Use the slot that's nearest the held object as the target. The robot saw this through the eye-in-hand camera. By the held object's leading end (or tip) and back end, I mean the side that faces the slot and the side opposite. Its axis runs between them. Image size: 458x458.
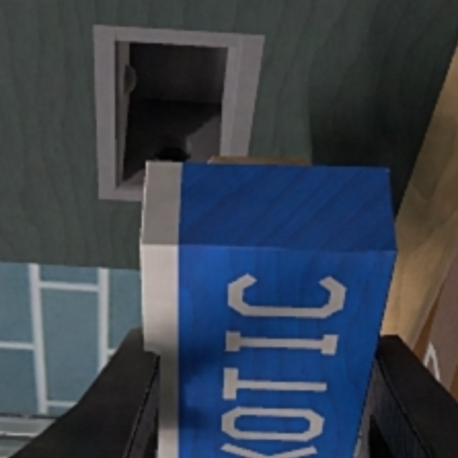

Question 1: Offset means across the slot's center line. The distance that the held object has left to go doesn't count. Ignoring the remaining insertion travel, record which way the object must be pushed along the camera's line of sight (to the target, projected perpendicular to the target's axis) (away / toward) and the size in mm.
Toward, 5.0 mm

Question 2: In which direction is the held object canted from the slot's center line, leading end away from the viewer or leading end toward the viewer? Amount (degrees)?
9° away

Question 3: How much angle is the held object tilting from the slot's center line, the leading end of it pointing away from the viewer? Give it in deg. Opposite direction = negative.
9

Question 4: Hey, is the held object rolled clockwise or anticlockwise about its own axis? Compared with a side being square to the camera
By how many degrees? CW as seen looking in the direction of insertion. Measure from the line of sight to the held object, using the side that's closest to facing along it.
3° clockwise

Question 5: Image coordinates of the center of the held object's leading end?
[254, 232]

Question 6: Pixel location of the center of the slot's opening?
[173, 124]

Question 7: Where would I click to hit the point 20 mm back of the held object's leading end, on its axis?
[254, 323]

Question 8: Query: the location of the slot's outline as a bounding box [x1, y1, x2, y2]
[116, 42, 238, 194]

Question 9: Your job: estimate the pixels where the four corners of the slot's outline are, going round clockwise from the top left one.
[116, 42], [238, 49], [221, 194], [118, 188]

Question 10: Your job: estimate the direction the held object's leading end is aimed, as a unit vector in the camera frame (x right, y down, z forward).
[0.04, -0.76, 0.65]

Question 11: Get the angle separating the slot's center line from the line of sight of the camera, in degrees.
52

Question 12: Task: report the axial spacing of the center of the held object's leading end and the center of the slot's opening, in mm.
19.3

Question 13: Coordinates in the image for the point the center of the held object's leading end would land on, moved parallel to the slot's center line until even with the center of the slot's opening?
[255, 144]
